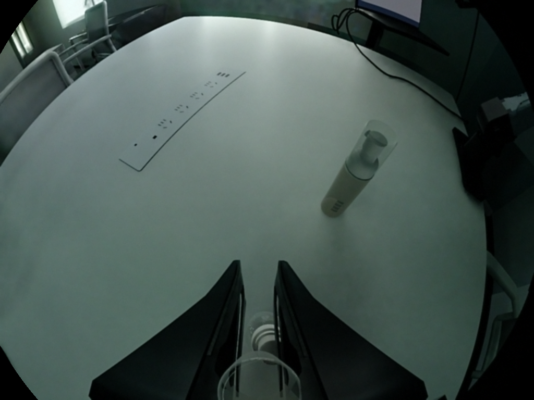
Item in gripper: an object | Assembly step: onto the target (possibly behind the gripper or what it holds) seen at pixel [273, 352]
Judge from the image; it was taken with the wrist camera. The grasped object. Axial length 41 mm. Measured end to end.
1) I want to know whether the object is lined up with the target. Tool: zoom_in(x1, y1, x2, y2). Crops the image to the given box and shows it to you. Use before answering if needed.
zoom_in(220, 300, 320, 400)
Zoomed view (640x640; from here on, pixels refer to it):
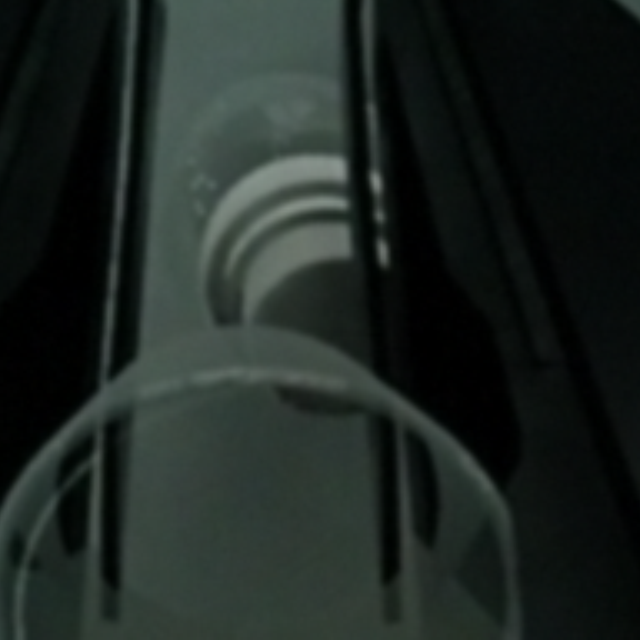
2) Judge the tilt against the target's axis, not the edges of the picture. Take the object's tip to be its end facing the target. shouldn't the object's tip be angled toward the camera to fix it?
yes
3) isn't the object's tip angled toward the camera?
no
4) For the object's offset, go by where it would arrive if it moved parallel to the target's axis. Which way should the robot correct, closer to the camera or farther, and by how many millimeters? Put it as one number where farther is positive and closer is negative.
-8 mm
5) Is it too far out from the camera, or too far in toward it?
Too far out from the camera, 8 mm.
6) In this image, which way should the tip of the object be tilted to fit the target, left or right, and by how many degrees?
Right, 2 degrees
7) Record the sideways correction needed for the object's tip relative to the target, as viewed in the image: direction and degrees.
Right, 2°
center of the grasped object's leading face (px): (245, 478)
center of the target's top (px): (338, 339)
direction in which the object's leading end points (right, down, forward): [-0.05, 0.63, 0.78]
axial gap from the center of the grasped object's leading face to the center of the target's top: 7 mm
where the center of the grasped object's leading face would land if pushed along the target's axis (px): (244, 450)
